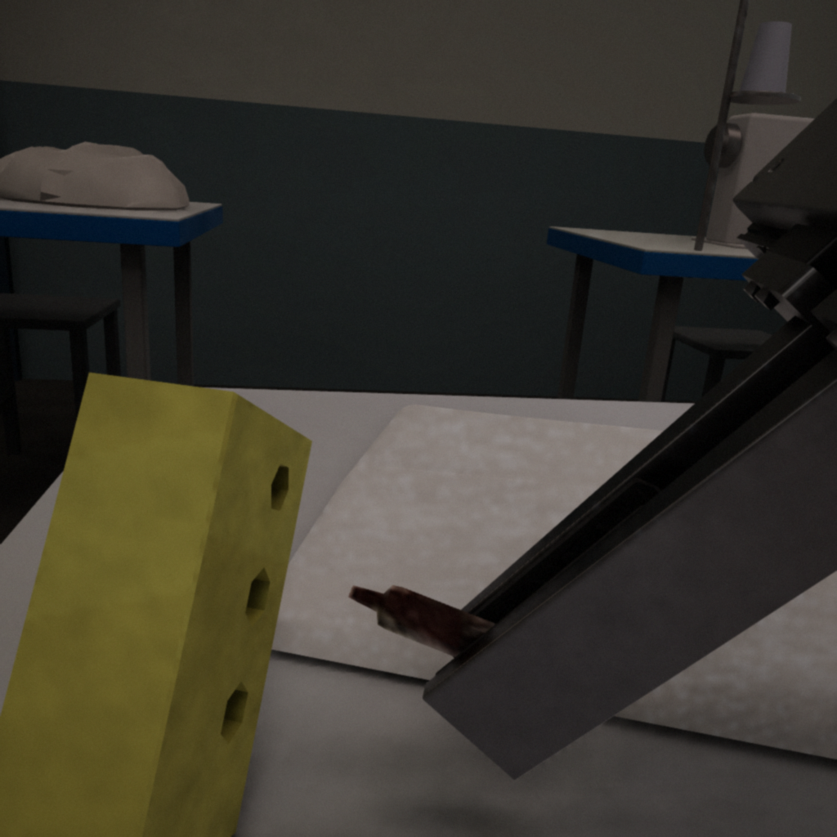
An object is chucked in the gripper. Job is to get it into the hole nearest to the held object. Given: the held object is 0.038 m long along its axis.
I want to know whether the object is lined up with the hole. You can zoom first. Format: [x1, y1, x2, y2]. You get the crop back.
[120, 350, 510, 740]
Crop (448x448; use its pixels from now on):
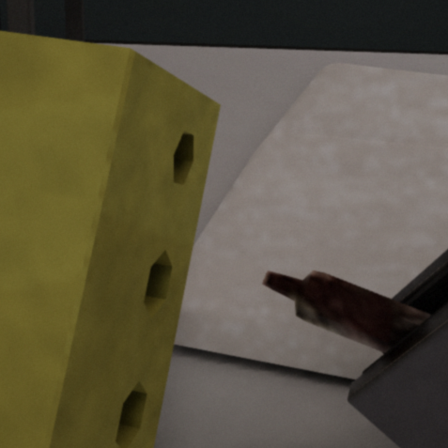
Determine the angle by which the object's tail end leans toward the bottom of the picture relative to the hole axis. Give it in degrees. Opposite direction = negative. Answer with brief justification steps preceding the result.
Leading end at (264, 277)
20 mm back along its center line: (378, 321)
If it were straight, that would be at (383, 298)
The difference has a component of 23.8 px toward the bottom of the picture
At about 6.36 px/mm, that's 23.8 / 6.36 = 3.7 mm
Its tail end leans asin(3.7 / 20) = 11° that way, so its leading end points toward the top of the picture
Answer: 11
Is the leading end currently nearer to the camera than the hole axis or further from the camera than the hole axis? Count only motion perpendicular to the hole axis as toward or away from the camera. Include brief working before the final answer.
Leading end at (264, 277), hole at (158, 283)
Gap along the axis ≈ 16.8 mm
Pushed straight in, it lands at (169, 260)
Its miss has a component of 5.0 px further from the camera
Scale that way ≈ 2.04 px/mm
Offset = 5.0 / 2.04 = 2.5 mm
Answer: Further
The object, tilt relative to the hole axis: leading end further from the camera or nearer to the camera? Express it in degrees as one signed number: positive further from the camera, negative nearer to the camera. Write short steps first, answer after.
If it were straight, the object would be seen about 77° from end-on
It's seen about 87° from end-on
Its tail end leans 87 - 77 = 10° further from the camera, so its leading end points nearer to the camera
Answer: -10
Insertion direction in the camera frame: [-0.98, -0.13, 0.17]
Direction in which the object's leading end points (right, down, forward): [-0.93, -0.35, 0.05]
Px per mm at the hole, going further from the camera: 2.1
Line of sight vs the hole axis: 70 degrees
